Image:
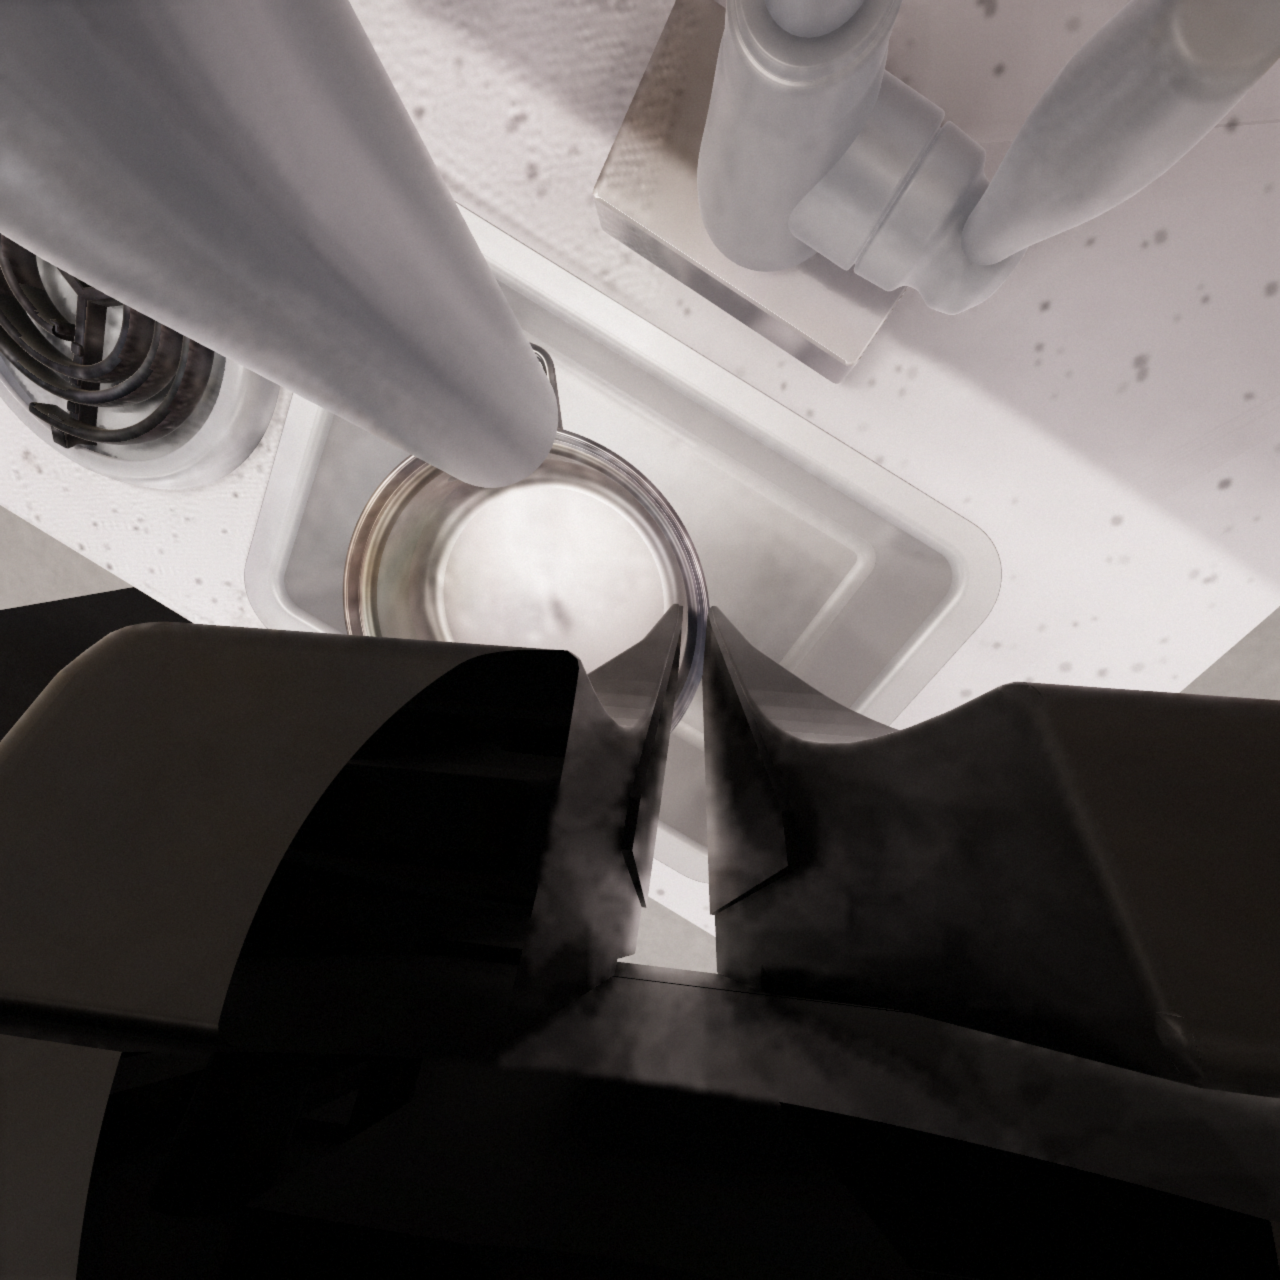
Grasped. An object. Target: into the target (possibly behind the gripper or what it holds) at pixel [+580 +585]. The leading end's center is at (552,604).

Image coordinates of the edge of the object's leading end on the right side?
(678,608)
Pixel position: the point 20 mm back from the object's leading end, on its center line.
(532,617)
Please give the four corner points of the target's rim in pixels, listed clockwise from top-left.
(381,198), (981,569), (726,869), (266,598)
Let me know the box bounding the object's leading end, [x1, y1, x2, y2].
[431, 472, 677, 721]
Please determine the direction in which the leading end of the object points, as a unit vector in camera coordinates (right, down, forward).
[0.10, -0.24, 0.96]
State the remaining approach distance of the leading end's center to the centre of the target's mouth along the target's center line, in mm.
34.7 mm
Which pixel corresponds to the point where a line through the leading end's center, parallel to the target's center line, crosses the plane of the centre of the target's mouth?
(580,584)
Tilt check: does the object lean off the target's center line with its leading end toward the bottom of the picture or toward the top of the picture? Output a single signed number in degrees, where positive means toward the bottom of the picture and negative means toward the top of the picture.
3
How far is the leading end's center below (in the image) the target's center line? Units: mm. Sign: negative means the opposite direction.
-0.6
